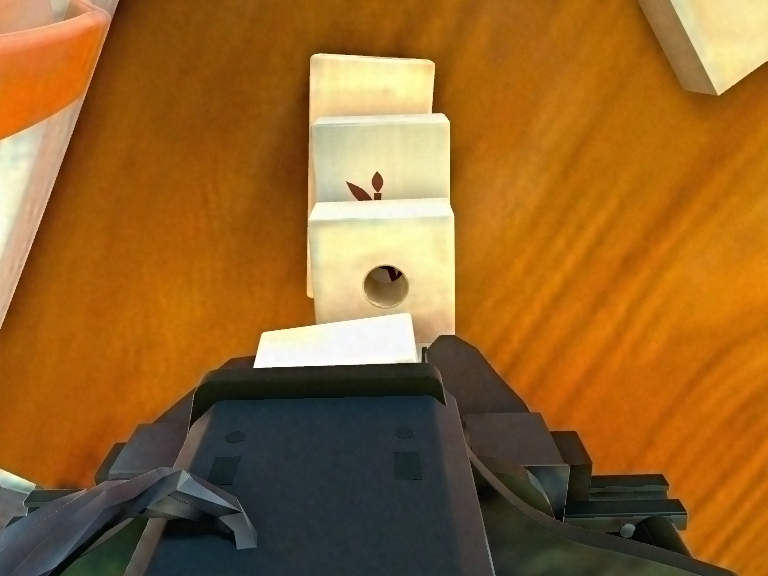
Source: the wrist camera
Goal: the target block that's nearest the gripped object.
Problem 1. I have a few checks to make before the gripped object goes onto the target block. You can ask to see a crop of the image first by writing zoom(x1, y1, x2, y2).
zoom(200, 106, 670, 576)
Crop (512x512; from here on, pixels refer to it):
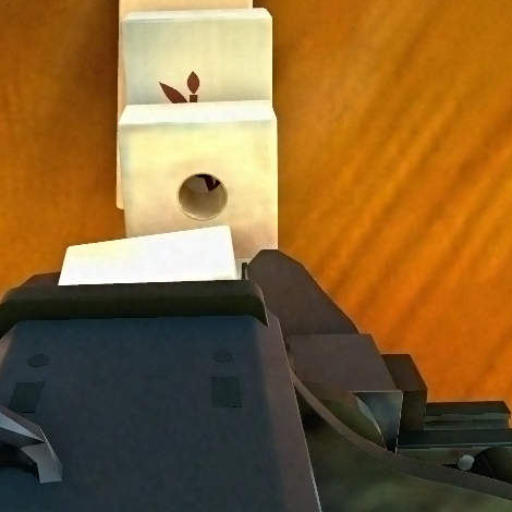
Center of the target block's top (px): (199, 192)
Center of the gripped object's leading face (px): (160, 297)
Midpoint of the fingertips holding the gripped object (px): (160, 301)
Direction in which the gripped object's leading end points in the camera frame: [-0.02, -0.50, 0.86]
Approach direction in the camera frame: [0.01, -0.34, 0.94]
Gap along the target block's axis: 6.9 mm
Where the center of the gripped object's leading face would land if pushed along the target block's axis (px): (162, 281)

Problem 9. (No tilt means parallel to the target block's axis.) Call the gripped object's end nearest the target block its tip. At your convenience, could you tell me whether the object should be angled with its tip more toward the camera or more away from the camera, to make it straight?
Away

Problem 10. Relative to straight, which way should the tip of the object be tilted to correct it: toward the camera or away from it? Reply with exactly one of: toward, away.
away

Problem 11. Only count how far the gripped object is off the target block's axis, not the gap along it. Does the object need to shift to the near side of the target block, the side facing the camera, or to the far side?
near

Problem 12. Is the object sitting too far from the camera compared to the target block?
Yes

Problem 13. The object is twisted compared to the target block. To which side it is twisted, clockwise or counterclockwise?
Counterclockwise

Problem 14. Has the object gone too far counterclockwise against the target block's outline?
Yes

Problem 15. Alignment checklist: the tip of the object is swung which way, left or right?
left

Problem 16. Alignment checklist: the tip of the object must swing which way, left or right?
right
